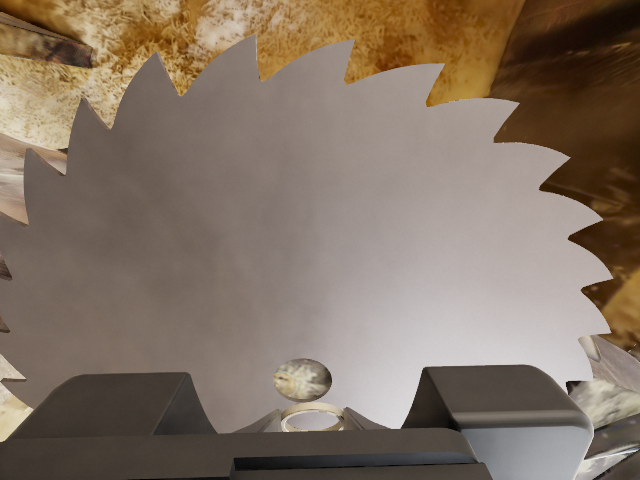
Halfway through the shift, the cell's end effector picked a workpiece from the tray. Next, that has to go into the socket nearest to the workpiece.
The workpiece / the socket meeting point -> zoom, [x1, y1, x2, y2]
[260, 320, 420, 480]
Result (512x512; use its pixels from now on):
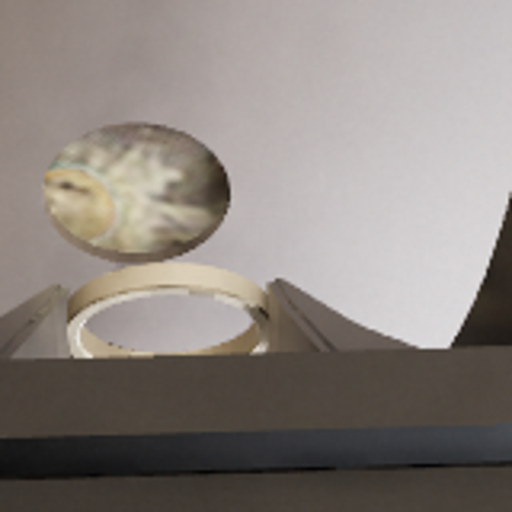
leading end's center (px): [168, 313]
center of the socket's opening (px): [136, 195]
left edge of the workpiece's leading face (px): [63, 314]
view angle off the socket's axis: 47°
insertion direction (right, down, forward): [-0.02, -0.39, 0.92]
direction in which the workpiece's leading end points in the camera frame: [-0.03, -0.60, 0.80]
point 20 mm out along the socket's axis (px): [132, 307]
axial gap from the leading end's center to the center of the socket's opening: 19.1 mm
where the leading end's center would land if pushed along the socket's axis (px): [168, 207]
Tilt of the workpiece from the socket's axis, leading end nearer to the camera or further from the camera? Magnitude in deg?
nearer, 14°
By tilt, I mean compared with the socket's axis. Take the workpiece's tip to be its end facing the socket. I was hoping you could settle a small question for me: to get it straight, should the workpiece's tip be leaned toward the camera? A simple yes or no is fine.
No
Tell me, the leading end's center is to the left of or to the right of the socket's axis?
right
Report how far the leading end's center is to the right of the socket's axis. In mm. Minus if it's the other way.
5.2
